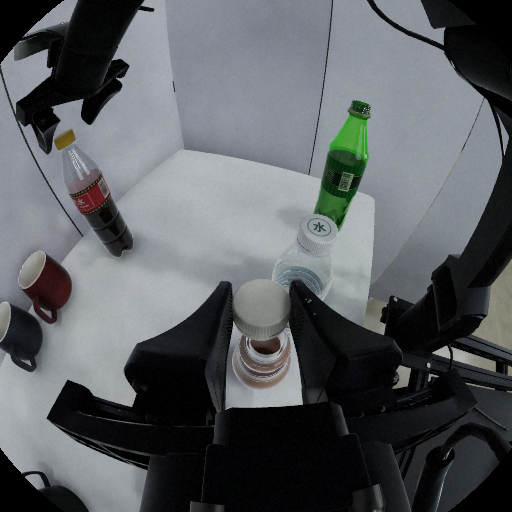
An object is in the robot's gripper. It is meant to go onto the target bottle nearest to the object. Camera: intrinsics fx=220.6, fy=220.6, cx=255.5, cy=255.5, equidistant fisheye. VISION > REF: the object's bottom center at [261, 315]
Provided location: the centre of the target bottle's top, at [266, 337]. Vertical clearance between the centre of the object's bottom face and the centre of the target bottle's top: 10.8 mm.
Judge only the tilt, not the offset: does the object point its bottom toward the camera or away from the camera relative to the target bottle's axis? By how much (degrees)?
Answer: 10° toward
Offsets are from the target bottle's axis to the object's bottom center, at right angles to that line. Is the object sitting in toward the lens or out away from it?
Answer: out
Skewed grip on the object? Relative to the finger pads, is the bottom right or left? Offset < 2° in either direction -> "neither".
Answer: neither
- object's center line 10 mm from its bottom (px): [261, 306]
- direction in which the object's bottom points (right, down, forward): [0.00, 0.72, 0.69]
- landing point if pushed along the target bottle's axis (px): [260, 321]
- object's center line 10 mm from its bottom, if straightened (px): [261, 309]
